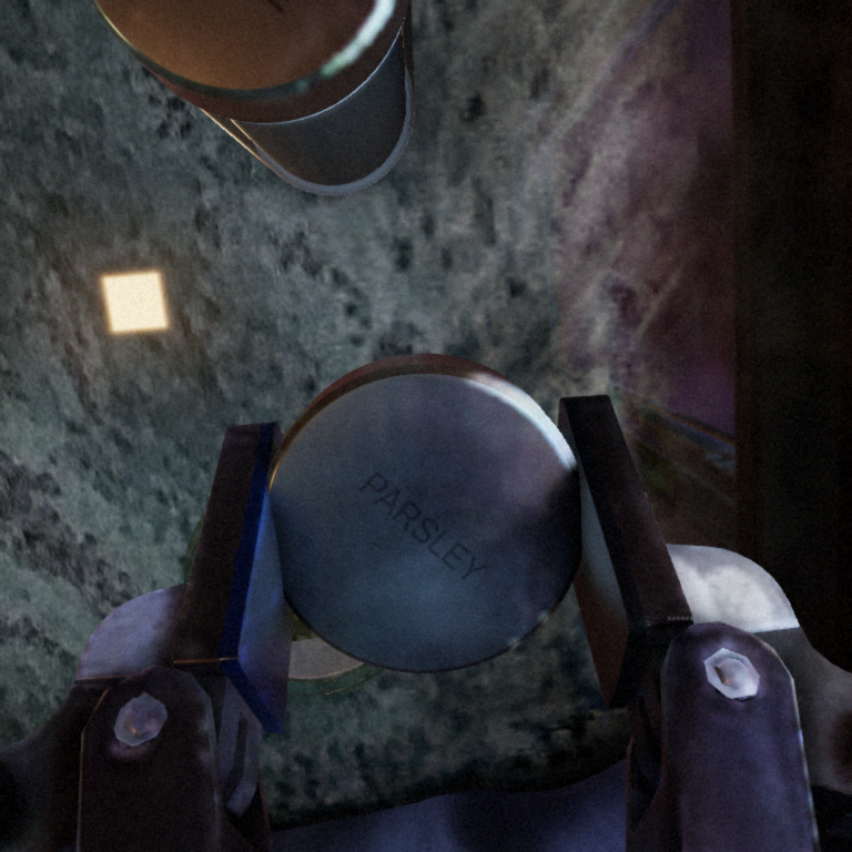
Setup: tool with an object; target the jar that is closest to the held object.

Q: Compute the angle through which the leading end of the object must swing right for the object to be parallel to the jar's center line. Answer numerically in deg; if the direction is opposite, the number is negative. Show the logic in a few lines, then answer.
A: Leading end at [423, 497]
10 mm back along its center line: [424, 520]
If it were straight, that would be at [423, 518]
The difference has a component of 0.8 px right
At about 7.18 px/mm, that's 0.8 / 7.18 = 0.1 mm
Its rear end leans asin(0.1 / 10) = 1° that way, so its leading end points left
Answer: 1
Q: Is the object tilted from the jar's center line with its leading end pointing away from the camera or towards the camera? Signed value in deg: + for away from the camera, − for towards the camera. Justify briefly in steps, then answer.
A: If it were straight, the object would be seen about 17° from end-on
It's seen about 18° from end-on
Its rear end leans 18 - 17 = 1° away from the camera, so its leading end points towards the camera
Answer: -1
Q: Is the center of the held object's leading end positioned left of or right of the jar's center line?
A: right
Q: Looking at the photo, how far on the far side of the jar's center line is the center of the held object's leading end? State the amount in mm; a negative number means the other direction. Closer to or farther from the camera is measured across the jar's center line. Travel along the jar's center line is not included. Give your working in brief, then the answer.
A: Leading end at [423, 497], jar at [300, 599]
Gap along the axis ≈ 6.2 mm
Pushed straight on, it lands at [423, 486]
Its miss has a component of 137.8 px towards the camera
Scale that way ≈ 5.75 px/mm
Offset = 137.8 / 5.75 = 24.0 mm
Answer: -24.0
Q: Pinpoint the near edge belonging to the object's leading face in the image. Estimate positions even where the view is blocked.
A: [460, 356]
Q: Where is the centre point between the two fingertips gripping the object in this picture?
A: [419, 444]
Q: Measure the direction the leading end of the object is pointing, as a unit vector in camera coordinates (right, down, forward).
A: [-0.01, -0.21, 0.98]
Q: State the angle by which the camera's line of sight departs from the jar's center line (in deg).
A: 27°
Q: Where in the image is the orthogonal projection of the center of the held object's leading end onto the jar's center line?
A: [293, 616]
